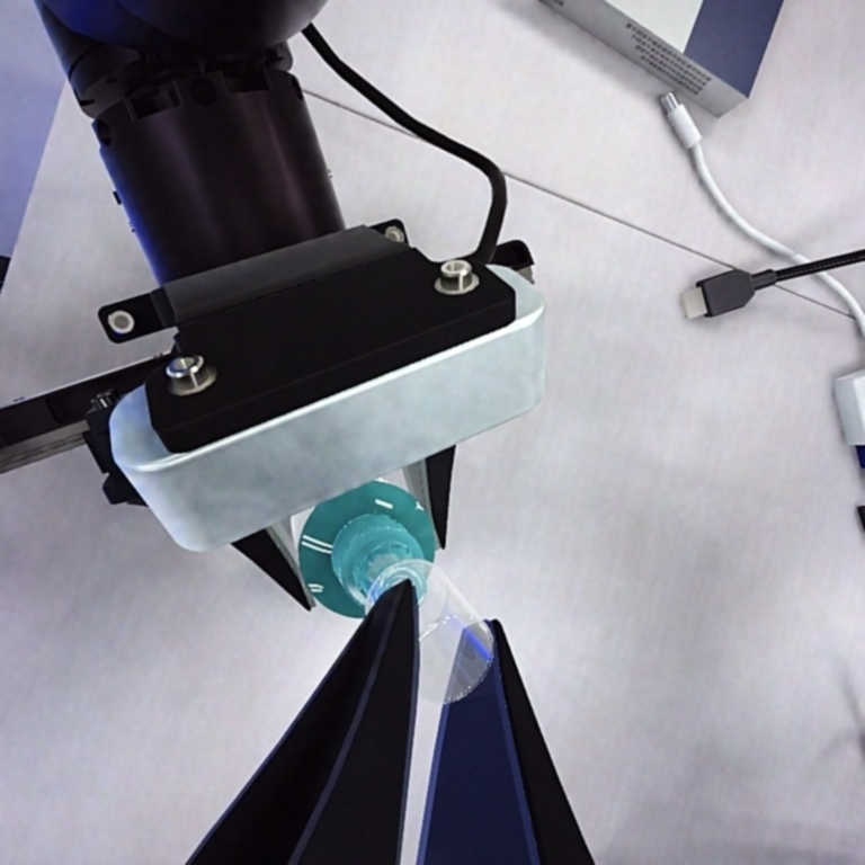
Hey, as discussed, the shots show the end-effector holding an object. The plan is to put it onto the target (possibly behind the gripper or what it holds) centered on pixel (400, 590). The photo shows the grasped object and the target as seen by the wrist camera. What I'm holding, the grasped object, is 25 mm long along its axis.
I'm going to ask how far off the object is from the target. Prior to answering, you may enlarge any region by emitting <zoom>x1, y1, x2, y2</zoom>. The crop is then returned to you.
<zoom>350, 520, 530, 700</zoom>
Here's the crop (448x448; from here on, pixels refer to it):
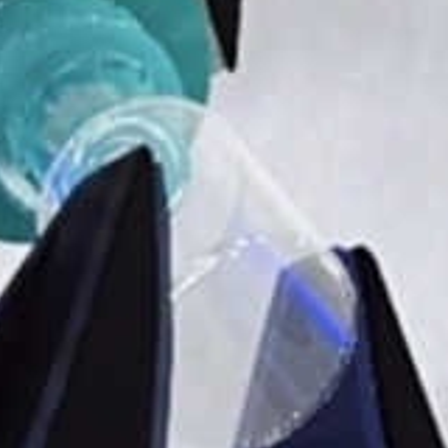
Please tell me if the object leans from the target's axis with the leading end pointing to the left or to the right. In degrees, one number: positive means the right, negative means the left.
-7
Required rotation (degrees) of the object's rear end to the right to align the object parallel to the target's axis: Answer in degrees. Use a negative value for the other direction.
-7
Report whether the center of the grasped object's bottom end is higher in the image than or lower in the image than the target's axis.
Higher
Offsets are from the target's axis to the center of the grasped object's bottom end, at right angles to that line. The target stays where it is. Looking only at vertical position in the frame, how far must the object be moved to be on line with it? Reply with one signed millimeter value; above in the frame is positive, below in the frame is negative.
-1.4 mm
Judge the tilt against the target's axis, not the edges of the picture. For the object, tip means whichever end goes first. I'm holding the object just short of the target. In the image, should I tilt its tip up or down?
Down
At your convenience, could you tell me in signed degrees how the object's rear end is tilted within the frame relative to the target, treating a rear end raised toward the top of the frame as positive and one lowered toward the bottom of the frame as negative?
-10°
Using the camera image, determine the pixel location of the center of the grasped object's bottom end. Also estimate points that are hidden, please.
(143,199)
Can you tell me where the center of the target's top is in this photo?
(124,173)
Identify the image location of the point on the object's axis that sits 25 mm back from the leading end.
(250,347)
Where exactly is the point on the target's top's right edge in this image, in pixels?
(193,168)
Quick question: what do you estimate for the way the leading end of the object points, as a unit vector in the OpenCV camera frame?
[-0.37, -0.20, 0.91]
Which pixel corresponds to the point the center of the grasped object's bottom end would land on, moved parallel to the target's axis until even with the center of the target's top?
(115,160)
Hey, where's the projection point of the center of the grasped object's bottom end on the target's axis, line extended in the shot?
(152,213)
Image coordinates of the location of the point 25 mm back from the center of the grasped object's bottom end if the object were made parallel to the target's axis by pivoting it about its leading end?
(214,297)
